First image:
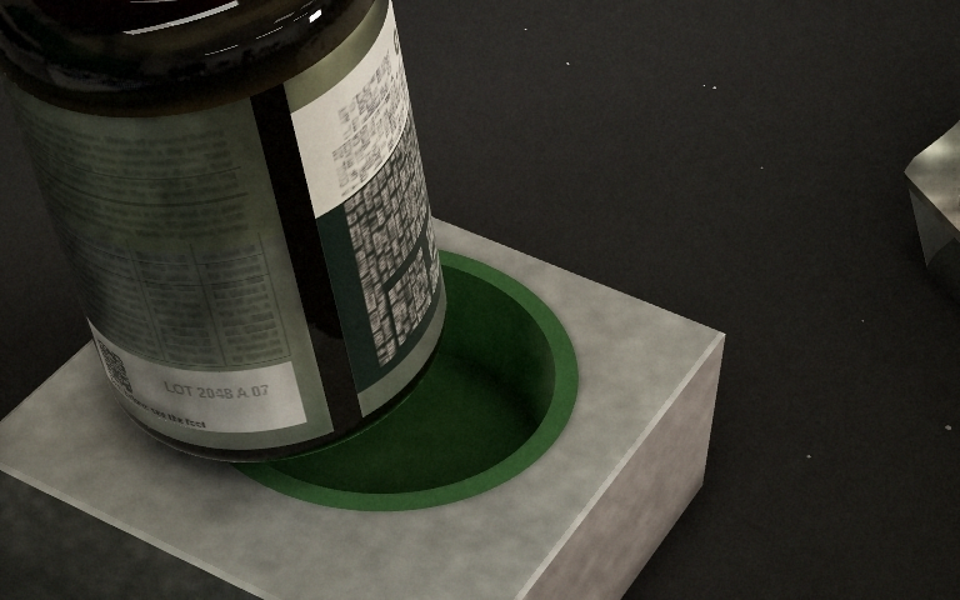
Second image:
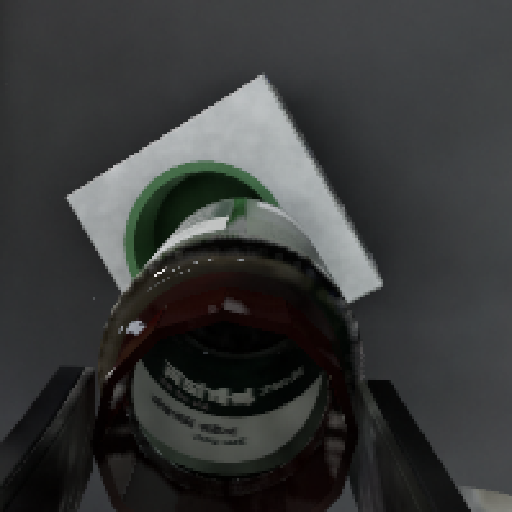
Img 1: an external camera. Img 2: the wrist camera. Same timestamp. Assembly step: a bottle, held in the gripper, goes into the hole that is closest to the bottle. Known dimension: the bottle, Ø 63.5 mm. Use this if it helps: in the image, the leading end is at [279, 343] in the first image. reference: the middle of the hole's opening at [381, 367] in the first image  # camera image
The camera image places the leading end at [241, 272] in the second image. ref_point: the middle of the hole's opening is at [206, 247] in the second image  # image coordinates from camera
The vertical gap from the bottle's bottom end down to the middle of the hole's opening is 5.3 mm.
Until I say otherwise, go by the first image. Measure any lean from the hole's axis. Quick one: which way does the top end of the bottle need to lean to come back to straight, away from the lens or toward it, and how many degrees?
Away from the lens, 3°

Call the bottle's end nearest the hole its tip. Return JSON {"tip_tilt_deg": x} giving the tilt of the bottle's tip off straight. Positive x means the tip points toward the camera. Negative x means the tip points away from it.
{"tip_tilt_deg": -3}

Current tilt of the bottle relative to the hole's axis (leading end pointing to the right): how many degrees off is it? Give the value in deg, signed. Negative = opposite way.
9
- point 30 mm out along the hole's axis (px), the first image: [382, 242]
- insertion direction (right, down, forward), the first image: [-0.04, 0.76, 0.65]
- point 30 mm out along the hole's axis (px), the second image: [184, 262]
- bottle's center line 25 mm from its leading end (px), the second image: [239, 291]
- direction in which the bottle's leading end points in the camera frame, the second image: [-0.05, -0.12, 0.99]
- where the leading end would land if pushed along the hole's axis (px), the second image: [243, 269]
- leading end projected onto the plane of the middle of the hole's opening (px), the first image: [280, 364]

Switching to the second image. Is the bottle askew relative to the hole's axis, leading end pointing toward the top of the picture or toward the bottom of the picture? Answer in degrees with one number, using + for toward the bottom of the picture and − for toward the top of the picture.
-1
